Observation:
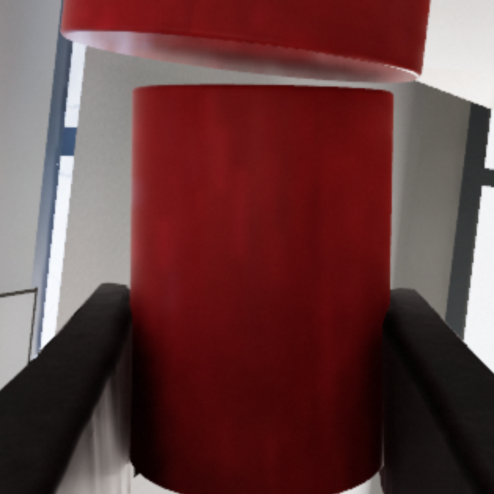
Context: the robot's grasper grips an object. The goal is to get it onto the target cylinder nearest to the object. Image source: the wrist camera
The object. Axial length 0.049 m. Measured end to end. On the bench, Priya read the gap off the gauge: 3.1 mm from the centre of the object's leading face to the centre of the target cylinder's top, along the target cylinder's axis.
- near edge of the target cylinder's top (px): [241, 41]
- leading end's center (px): [263, 90]
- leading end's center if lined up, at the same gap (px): [239, 84]

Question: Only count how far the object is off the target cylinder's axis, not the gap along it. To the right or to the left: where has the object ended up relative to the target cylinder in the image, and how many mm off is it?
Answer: To the right, 3 mm

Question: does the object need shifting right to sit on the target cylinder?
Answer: no
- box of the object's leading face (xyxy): [131, 83, 393, 95]

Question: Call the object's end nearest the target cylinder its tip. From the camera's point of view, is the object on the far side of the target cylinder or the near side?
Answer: The far side

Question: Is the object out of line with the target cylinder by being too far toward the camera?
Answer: No

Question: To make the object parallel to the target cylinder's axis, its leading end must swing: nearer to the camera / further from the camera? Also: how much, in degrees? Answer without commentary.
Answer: 0°
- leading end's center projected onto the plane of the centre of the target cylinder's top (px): [265, 67]

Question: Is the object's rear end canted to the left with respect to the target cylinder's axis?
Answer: no

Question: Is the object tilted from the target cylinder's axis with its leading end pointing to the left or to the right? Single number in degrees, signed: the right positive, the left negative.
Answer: -6
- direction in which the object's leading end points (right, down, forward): [0.02, -1.00, -0.03]
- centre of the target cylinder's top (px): [242, 60]
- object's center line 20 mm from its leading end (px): [261, 237]
